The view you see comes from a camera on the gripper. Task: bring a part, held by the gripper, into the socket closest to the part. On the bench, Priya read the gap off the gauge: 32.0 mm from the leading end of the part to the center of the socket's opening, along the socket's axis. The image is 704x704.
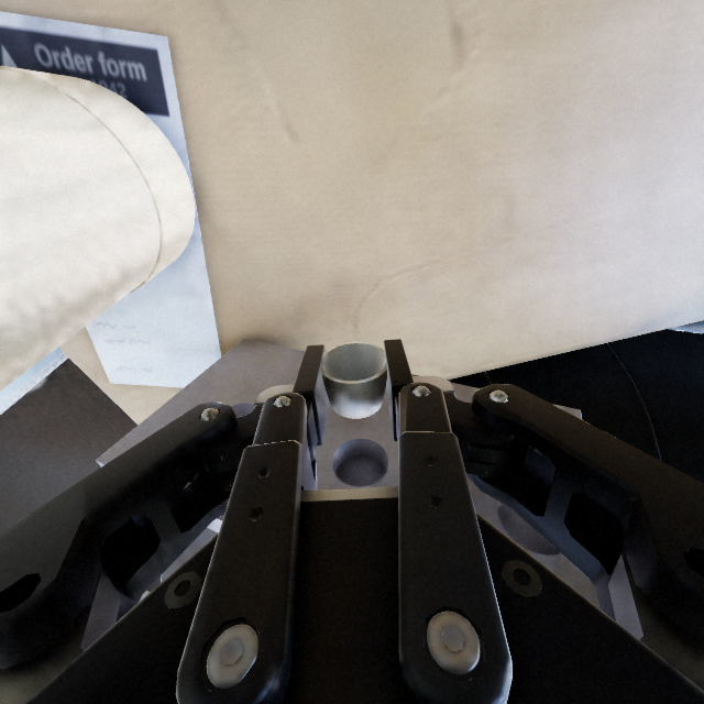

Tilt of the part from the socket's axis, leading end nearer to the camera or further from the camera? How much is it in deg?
Nearer, 1 deg
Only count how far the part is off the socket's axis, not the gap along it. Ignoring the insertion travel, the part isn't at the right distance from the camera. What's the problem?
It's too far from the camera.
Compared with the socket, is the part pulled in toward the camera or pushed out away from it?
Pushed out
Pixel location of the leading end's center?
(356, 400)
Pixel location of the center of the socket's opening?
(360, 460)
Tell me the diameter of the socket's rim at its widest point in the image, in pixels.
56 px
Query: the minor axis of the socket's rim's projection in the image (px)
48 px
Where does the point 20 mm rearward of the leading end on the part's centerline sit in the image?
(353, 361)
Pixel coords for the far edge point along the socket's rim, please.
(358, 438)
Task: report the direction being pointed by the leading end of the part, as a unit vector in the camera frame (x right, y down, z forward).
[0.06, 0.82, 0.56]
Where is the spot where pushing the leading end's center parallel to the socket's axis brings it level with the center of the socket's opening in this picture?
(360, 450)
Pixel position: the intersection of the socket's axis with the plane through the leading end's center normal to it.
(356, 410)
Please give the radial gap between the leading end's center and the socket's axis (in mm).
5.7 mm
